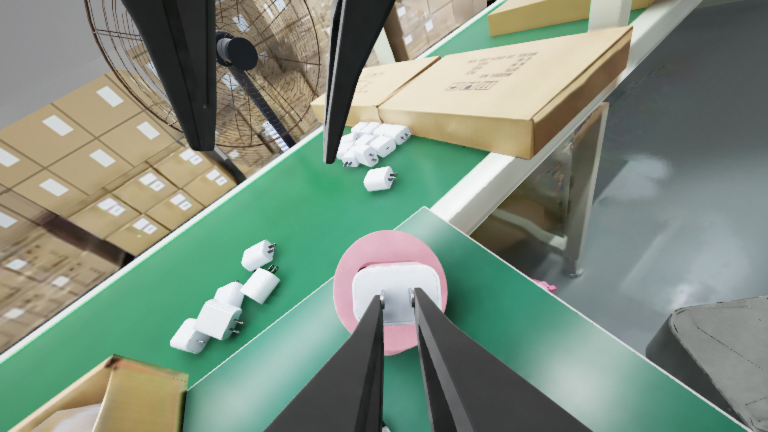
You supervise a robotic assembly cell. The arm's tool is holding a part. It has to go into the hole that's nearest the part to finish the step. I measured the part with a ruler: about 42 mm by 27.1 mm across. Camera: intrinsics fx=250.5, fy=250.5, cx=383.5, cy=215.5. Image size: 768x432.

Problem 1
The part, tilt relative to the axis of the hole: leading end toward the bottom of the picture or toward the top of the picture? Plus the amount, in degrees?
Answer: Up, 13°
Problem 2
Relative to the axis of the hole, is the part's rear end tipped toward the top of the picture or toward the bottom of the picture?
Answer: Down
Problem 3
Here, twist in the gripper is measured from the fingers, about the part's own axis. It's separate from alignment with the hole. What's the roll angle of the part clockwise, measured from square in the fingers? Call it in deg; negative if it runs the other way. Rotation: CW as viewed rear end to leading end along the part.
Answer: -1
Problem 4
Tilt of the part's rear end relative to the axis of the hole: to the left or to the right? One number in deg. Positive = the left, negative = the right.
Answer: 12
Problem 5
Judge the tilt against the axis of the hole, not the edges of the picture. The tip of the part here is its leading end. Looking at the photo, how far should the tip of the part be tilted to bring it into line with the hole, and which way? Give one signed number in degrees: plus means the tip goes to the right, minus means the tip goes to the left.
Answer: -12°
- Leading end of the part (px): (395, 284)
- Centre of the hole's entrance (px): (392, 285)
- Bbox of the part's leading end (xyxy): [362, 261, 428, 307]
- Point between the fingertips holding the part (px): (398, 301)
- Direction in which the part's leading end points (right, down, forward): [0.03, 0.14, 0.99]
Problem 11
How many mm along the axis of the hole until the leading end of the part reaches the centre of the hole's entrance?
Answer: Can't tell exactly when looking along the axis: about 0 to 12 mm. A side view would help.
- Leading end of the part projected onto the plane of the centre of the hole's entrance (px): (392, 285)
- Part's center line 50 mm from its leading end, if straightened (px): (420, 272)
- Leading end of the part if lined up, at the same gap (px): (395, 284)
